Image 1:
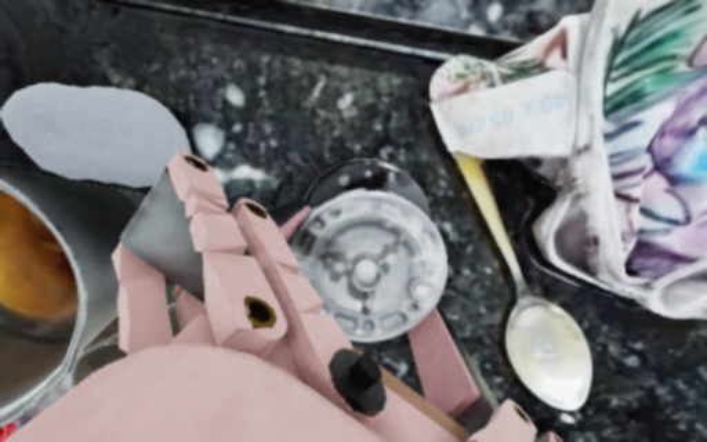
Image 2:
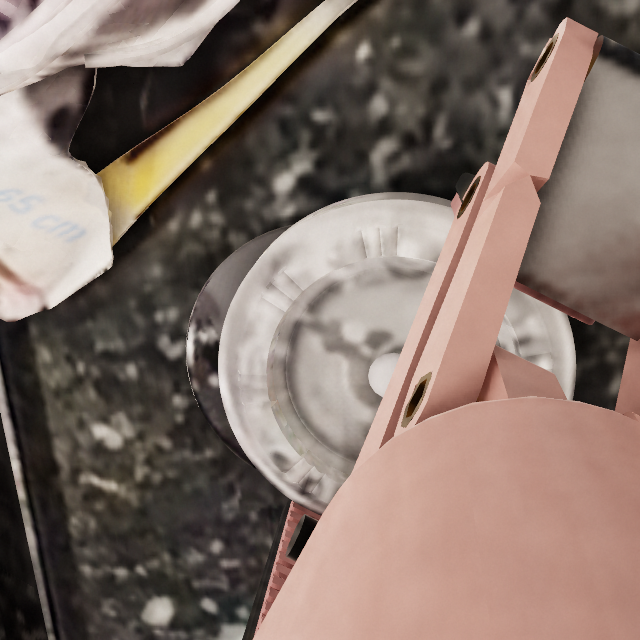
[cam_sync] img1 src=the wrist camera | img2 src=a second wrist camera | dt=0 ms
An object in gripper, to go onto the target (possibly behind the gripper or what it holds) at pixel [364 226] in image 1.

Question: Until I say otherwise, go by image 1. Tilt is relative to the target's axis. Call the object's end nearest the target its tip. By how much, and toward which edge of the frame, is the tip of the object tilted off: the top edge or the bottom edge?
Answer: 3° toward the top edge
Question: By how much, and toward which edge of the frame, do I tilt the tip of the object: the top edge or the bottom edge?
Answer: 3° toward the bottom edge
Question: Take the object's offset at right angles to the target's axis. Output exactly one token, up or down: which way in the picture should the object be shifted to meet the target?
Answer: up
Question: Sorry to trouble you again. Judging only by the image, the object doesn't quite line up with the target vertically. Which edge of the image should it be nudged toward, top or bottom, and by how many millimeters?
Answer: Top, 18.1 mm
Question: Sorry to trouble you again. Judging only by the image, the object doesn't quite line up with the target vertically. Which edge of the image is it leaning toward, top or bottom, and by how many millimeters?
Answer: Bottom, 18.1 mm
